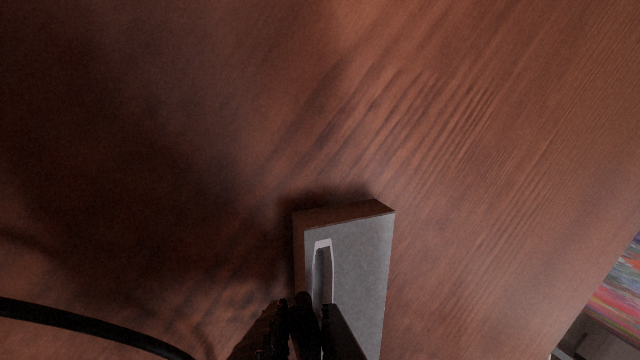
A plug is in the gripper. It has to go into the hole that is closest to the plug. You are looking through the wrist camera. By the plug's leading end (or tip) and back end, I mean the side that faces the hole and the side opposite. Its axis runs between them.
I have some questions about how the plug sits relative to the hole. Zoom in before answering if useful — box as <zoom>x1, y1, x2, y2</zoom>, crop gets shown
<zoom>180, 140, 400, 360</zoom>
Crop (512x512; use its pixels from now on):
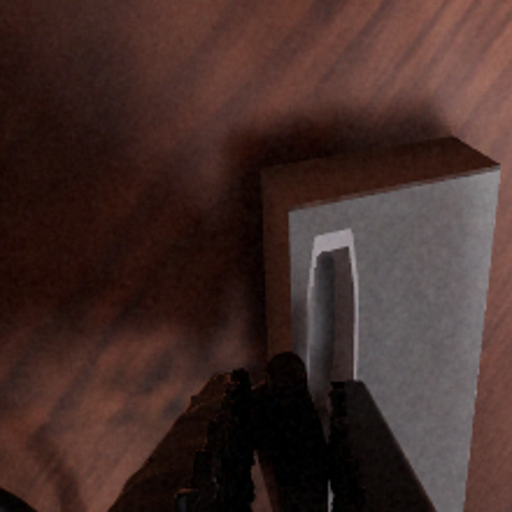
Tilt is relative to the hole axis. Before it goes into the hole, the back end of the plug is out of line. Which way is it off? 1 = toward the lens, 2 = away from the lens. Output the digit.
2
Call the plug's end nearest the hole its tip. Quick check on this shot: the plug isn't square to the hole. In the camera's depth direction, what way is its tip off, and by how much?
Toward the camera, 12°
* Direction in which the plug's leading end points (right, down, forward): [-0.38, -0.48, 0.79]
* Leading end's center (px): [274, 406]
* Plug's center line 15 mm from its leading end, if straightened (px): [304, 489]
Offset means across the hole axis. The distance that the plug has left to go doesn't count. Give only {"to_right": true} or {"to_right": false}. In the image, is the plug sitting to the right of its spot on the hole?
{"to_right": false}
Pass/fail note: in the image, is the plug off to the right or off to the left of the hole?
Off to the left
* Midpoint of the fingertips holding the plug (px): [290, 412]
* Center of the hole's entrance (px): [332, 355]
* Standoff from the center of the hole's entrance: 4 mm
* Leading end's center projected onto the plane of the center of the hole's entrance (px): [267, 387]
